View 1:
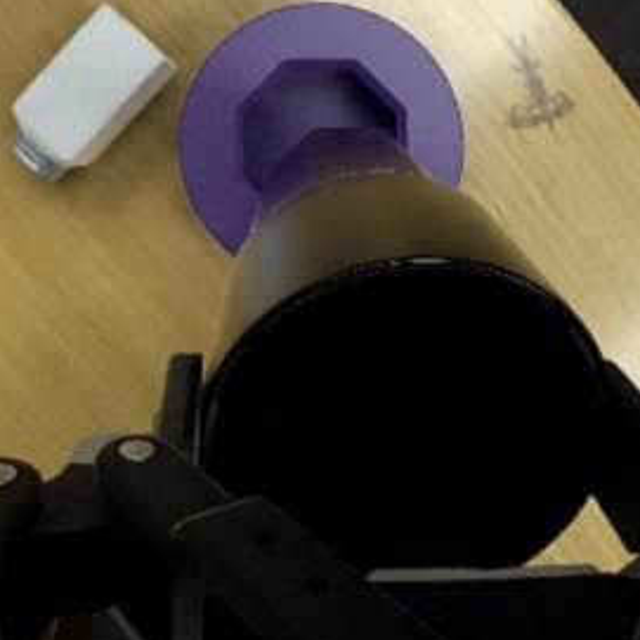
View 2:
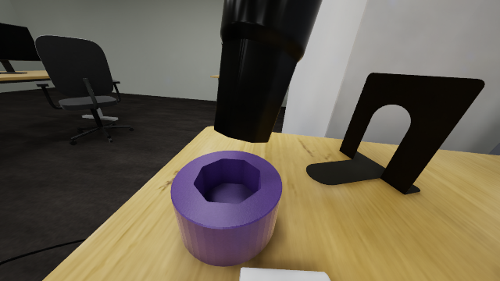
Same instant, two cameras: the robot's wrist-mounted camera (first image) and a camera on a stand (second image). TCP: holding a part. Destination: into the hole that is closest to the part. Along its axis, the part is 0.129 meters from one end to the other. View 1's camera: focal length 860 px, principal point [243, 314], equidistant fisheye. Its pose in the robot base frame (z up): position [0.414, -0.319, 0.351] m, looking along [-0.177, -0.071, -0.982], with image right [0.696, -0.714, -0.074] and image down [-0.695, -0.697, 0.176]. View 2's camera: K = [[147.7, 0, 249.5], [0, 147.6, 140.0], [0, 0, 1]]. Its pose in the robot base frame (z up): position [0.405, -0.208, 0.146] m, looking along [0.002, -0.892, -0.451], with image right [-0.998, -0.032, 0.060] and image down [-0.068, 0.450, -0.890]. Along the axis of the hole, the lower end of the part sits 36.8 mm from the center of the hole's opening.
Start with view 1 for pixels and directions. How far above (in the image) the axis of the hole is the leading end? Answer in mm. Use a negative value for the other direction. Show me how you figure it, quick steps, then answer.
Leading end at [346, 205], hole at [321, 144]
Gap along the axis ≈ 36.8 mm
Pushed straight in, it lands at [341, 200]
Its miss has a component of 56.1 px down in the image
Scale that way ≈ 2.86 px/mm
Offset = 56.1 / 2.86 = 19.6 mm
Final answer: -19.6
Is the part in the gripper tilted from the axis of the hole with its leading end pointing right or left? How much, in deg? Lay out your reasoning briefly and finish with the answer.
Leading end at [346, 205]
50 mm back along its center line: [364, 272]
If it were straight, that would be at [355, 216]
The difference has a component of 10.0 px right
At about 3.96 px/mm, that's 10.0 / 3.96 = 2.5 mm
Its rear end leans asin(2.5 / 50) = 3° that way, so its leading end points left
Final answer: 3 deg left
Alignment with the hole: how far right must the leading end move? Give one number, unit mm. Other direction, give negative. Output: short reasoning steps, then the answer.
Leading end at [346, 205], hole at [321, 144]
Gap along the axis ≈ 36.8 mm
Pushed straight in, it lands at [341, 200]
Its miss has a component of 20.6 px right
Scale that way ≈ 2.87 px/mm
Offset = 20.6 / 2.87 = 7.2 mm
Final answer: -7.2
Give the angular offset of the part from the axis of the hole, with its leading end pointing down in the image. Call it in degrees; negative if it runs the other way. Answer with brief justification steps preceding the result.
Leading end at [346, 205]
50 mm back along its center line: [364, 272]
If it were straight, that would be at [355, 216]
The difference has a component of 56.8 px down in the image
At about 3.96 px/mm, that's 56.8 / 3.96 = 14.3 mm
Its rear end leans asin(14.3 / 50) = 17° that way, so its leading end points up in the image
Final answer: -17
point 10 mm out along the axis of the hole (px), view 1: [322, 143]
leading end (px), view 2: [241, 134]
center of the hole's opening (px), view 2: [229, 176]
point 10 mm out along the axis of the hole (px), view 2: [229, 168]
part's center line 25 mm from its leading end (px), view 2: [247, 108]
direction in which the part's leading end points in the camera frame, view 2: [-0.23, 0.95, 0.22]
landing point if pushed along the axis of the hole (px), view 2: [240, 165]
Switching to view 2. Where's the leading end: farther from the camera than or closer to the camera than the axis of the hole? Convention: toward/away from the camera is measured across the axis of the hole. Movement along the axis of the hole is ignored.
farther
